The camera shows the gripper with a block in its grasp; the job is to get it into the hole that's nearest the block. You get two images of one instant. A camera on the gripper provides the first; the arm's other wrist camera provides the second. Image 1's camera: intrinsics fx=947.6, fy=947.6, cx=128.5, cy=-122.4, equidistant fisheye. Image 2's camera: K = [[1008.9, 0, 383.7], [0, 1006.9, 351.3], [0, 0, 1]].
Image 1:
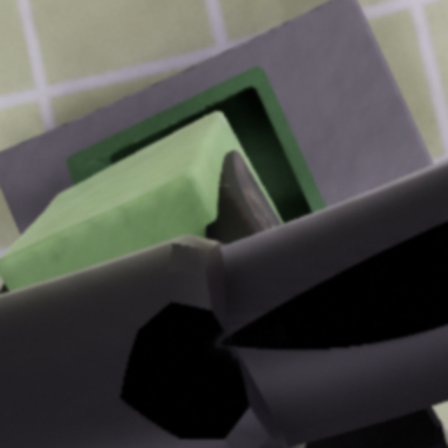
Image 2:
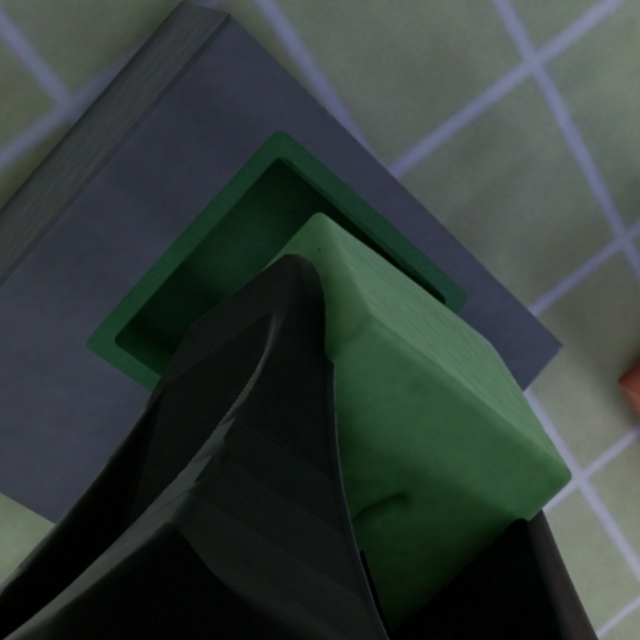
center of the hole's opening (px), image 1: (203, 213)
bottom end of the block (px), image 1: (180, 233)
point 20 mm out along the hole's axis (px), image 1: (184, 230)
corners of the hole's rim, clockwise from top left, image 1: (77, 162), (253, 83), (334, 261), (153, 333)
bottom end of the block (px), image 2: (331, 366)
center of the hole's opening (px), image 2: (290, 319)
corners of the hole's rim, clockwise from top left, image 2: (282, 144), (448, 300), (296, 472), (111, 341)
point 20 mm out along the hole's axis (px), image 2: (329, 363)
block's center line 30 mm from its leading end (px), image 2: (376, 479)
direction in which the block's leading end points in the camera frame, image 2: [-0.22, -0.43, 0.87]
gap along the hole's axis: 21.8 mm
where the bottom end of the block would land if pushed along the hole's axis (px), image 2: (287, 318)
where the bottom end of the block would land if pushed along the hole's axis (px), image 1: (201, 214)
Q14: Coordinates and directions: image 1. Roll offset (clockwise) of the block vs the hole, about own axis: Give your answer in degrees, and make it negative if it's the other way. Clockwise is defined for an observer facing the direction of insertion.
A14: -3
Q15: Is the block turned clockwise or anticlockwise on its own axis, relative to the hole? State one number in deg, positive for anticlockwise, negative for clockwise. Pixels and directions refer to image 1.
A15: 3
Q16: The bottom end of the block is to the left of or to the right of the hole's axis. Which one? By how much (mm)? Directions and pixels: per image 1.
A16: left, 0.4 mm
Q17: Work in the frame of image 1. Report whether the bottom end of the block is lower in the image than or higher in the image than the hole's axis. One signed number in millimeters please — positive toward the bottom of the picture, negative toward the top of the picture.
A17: 0.2
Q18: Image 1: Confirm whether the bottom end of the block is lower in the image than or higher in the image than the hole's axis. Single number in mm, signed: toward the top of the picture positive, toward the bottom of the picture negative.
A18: -0.2
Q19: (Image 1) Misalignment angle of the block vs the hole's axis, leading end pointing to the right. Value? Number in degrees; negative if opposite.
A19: -1
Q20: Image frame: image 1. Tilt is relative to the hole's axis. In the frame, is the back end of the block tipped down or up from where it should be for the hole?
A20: down
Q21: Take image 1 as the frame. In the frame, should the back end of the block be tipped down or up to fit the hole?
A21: up
